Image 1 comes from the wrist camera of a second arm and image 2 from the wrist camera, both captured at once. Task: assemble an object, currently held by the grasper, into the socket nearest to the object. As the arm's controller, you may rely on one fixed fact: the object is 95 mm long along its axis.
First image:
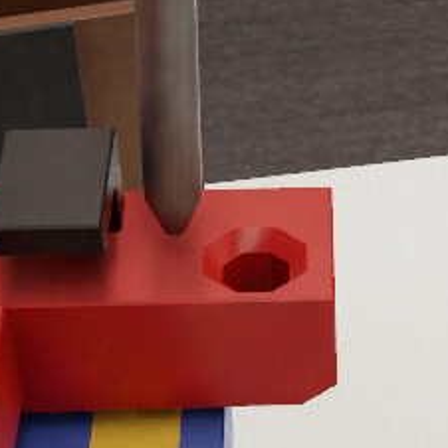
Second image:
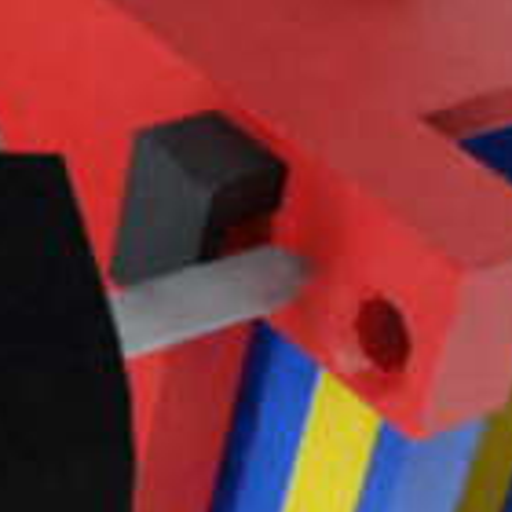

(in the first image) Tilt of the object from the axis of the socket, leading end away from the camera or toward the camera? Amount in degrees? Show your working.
If it were straight, the object would be seen about 53° from end-on
It's seen about 55° from end-on
Its tail end leans 55 - 53 = 2° away from the camera, so its leading end points toward the camera
=> 2° toward

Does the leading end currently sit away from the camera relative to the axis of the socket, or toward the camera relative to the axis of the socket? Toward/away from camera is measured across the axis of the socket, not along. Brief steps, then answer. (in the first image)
The first image: leading end at [175, 232], socket at [254, 259]
The second image: leading end at [305, 266], socket at [368, 339]
Let g be the gap along the axis, d the offset away from the first image's camera, and s the offset to the right in the first image
s ≈ -8.5 mm
In the first image it looks 3.6 mm out along the axis: 0.78 g + 0.62 d + 0.02 s = 3.6
In the second image it looks 3.3 mm out along the axis: 0.75 g - 0.44 d - 0.48 s = 3.3
Solving: g = 1.5 mm, d = 4.3 mm
=> Away

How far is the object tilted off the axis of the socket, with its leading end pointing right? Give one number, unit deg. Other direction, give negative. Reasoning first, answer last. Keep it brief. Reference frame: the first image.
Leading end at [175, 232]
20 mm back along its center line: [168, 73]
If it were straight, that would be at [158, 78]
The difference has a component of 10.1 px right
At about 9.79 px/mm, that's 10.1 / 9.79 = 1.0 mm
Its tail end leans asin(1.0 / 20) = 3° that way, so its leading end points left
=> -3
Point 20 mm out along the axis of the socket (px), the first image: [244, 106]
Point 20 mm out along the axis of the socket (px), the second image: [212, 395]
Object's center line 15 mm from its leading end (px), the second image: [195, 301]
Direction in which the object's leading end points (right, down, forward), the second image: [0.75, -0.25, 0.62]
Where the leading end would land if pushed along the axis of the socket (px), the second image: [315, 262]
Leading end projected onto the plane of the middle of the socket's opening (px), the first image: [176, 241]

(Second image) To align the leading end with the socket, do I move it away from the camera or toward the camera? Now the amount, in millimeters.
3.6 mm toward
